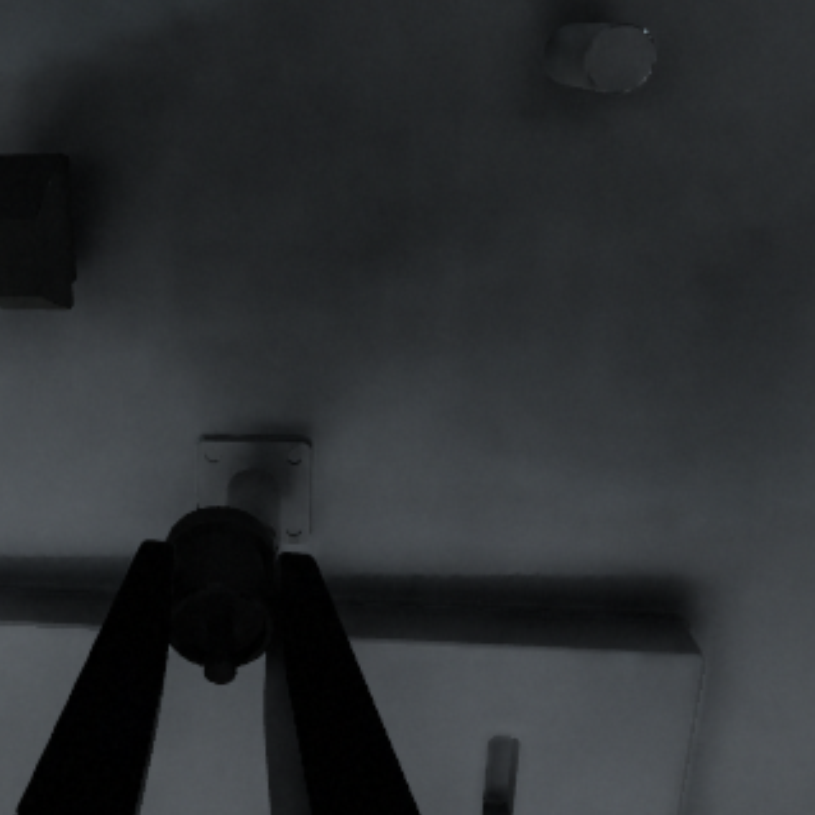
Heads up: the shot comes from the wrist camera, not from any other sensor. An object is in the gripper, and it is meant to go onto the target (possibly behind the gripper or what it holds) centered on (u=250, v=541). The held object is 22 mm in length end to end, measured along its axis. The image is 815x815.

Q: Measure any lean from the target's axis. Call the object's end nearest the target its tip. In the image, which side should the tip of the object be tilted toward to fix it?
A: Right
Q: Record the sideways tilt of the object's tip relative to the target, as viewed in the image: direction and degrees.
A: Left, 5°
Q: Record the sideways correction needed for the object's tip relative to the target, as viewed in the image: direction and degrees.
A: Right, 5°
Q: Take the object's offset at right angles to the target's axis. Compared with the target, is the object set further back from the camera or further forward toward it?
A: Further forward
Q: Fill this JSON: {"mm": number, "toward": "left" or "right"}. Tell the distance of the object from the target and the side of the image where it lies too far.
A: {"mm": 4.1, "toward": "left"}
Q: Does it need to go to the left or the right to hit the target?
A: right
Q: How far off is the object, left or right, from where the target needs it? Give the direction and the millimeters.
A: 4.1 mm left
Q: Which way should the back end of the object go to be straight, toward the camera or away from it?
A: Toward the camera, by 8°.
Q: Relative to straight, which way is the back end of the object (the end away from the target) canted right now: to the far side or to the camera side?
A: Far side
